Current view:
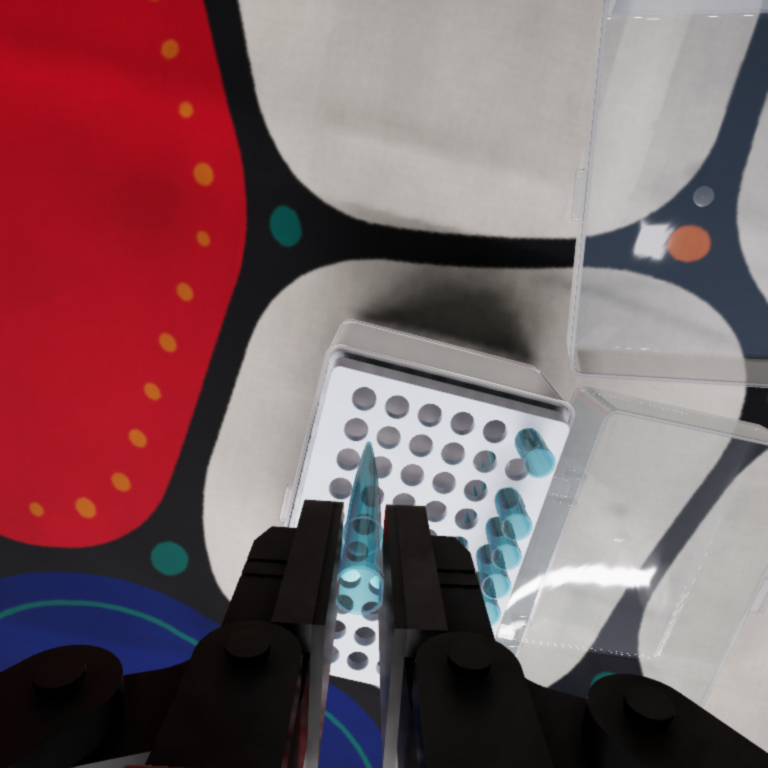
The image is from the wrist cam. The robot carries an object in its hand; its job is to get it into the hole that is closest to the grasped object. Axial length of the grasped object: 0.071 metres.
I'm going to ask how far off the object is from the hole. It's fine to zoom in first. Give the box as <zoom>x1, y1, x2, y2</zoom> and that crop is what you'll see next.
<zoom>270, 350, 450, 530</zoom>
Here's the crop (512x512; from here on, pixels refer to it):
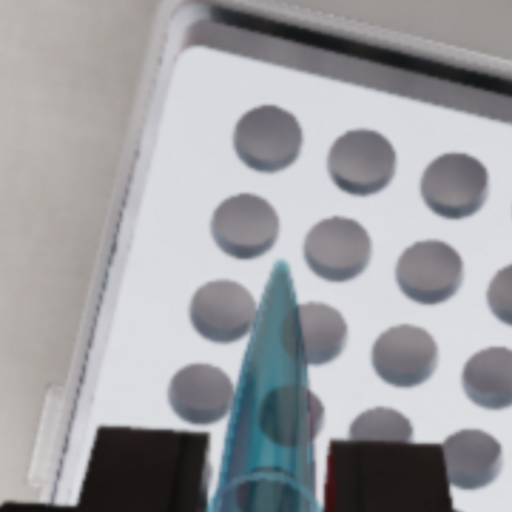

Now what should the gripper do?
Swing the object's rear end 2° away from the camera, pivoting on its leading end. Move the object 2.9 mm left. Then guide it straight in.
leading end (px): [281, 266]
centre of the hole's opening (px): [268, 138]
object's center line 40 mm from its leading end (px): [269, 451]
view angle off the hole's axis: 18°
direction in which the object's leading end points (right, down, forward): [0.00, -0.25, 0.97]
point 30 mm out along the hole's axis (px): [253, 237]
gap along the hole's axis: 33.0 mm
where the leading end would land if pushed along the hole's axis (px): [293, 154]
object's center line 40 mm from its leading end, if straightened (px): [259, 471]
